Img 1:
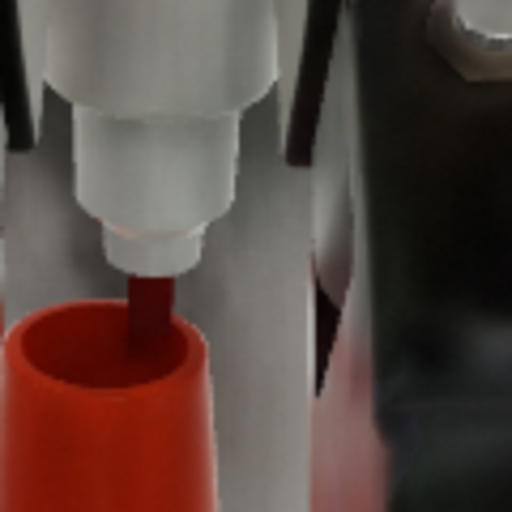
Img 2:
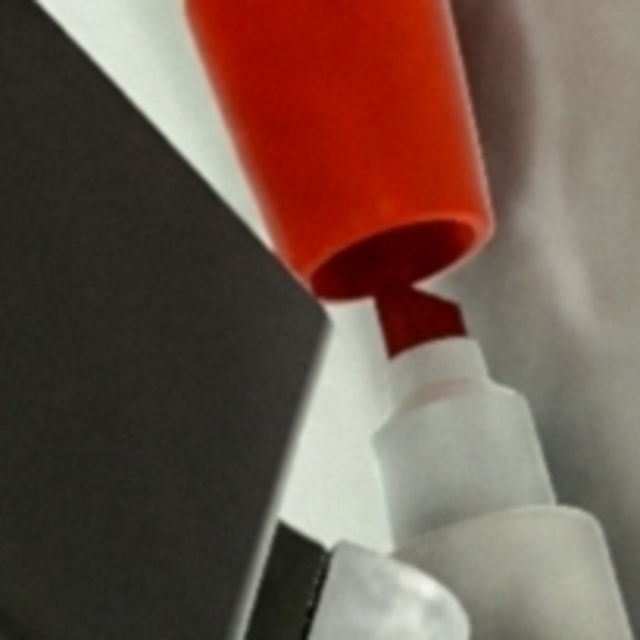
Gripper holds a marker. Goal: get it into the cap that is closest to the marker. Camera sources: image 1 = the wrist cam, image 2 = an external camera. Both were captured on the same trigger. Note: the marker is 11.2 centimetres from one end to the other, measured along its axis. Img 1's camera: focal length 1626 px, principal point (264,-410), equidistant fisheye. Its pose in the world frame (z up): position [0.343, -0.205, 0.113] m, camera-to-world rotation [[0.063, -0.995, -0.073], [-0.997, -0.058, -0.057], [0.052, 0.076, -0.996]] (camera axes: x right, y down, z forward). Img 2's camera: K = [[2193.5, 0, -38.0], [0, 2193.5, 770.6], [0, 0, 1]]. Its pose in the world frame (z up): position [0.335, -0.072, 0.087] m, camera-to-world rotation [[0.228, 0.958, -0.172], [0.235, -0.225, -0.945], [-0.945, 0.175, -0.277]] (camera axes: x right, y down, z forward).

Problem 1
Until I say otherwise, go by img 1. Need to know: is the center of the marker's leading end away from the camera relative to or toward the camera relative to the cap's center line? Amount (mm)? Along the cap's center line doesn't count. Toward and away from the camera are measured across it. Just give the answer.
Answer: Away, 2.0 mm
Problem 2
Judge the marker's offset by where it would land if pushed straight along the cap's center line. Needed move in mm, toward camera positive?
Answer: 2.0 mm
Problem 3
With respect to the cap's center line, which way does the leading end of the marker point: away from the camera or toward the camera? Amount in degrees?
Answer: Away, 2°
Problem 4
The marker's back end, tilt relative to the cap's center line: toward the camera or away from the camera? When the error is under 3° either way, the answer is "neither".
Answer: neither
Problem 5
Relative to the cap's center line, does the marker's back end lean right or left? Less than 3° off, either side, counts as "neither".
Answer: neither
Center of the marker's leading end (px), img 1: (150,325)
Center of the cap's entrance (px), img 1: (105,345)
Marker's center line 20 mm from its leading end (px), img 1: (157,81)
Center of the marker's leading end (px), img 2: (400,286)
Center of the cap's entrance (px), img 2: (391,261)
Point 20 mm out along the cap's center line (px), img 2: (468,526)
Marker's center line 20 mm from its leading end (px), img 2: (467,547)
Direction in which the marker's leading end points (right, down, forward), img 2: [-0.20, -0.96, 0.20]
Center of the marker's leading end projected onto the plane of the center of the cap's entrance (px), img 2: (398,278)
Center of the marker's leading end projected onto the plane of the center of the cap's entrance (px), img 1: (150,332)
